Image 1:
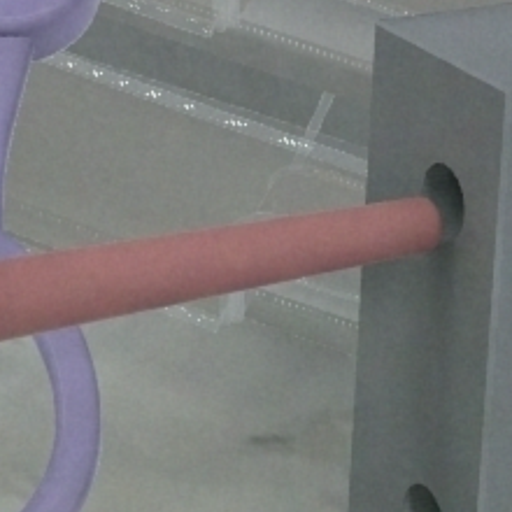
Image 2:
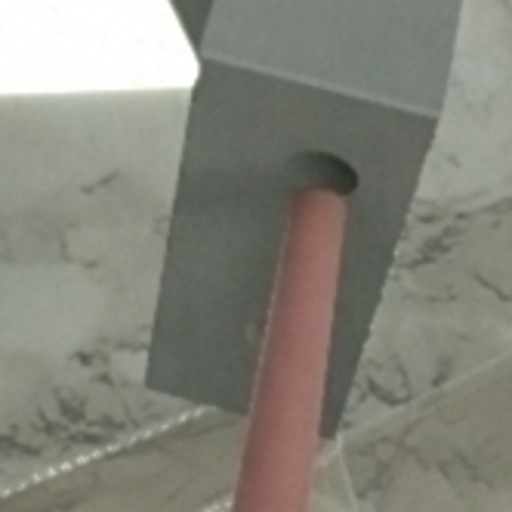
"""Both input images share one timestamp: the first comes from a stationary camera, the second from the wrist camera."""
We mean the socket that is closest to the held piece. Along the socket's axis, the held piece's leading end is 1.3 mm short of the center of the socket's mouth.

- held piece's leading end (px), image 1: [430, 222]
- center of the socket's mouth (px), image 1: [443, 202]
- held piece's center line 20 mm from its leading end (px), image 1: [231, 258]
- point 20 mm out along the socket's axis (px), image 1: [236, 234]
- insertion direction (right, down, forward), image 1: [0.88, -0.14, 0.45]
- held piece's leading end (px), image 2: [319, 197]
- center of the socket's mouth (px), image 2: [321, 174]
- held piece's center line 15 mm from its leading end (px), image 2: [294, 356]
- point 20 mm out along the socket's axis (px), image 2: [272, 385]
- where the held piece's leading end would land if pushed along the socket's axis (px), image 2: [322, 184]
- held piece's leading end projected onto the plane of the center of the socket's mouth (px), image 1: [444, 220]
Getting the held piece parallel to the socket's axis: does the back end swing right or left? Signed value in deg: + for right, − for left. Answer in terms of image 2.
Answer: -3
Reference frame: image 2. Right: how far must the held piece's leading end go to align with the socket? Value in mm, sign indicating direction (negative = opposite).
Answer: 0
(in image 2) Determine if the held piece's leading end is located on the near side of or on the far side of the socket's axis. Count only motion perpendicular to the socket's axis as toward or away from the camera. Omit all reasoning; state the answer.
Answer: far side
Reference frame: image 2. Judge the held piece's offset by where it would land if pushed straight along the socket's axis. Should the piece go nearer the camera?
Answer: Yes
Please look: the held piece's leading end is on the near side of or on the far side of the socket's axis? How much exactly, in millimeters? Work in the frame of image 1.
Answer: 0 mm
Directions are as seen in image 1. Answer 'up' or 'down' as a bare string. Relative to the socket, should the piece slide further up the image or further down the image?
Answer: up
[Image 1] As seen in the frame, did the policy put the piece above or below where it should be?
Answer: Below
